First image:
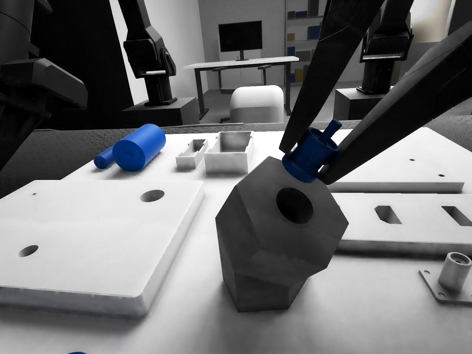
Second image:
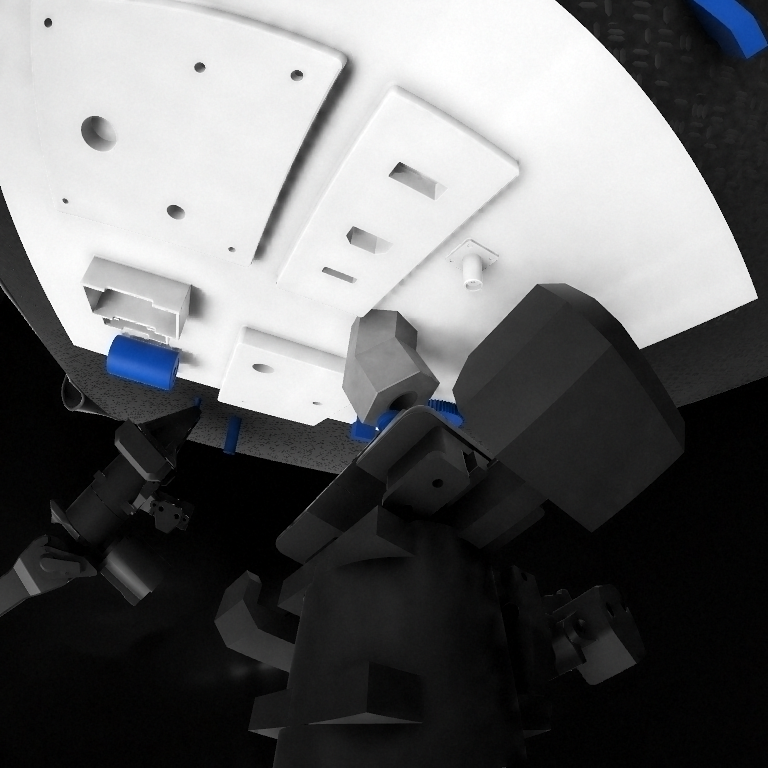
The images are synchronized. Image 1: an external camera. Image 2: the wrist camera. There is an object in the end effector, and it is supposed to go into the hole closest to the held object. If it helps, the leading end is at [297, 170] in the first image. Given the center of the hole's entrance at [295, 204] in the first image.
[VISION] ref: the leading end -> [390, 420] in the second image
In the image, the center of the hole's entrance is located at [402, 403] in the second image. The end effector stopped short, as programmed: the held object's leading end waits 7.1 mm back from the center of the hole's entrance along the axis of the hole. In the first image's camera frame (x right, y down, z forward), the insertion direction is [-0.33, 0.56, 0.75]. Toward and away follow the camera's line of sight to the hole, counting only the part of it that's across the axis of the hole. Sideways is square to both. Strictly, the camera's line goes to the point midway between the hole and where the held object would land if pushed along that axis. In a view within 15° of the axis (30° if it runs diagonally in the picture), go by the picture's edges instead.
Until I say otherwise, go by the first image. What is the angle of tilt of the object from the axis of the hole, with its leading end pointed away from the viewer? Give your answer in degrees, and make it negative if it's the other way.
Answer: -17
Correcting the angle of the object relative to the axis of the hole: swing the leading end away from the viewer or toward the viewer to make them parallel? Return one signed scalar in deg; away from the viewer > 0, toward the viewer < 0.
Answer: 17
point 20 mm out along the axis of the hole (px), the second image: [421, 432]
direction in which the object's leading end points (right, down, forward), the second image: [-0.27, -0.63, 0.73]
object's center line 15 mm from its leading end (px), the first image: [323, 138]
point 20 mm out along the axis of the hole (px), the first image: [327, 174]
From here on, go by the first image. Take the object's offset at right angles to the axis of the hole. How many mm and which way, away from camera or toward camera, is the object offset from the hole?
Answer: 7.3 mm away from the camera.
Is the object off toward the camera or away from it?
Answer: away
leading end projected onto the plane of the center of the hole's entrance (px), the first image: [288, 180]
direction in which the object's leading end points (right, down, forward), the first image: [-0.47, 0.70, 0.54]
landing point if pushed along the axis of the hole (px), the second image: [383, 409]
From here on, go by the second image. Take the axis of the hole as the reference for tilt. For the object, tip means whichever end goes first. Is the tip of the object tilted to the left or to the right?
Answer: The tip is tilted to the right.
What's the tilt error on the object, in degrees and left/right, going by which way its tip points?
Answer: 7° right
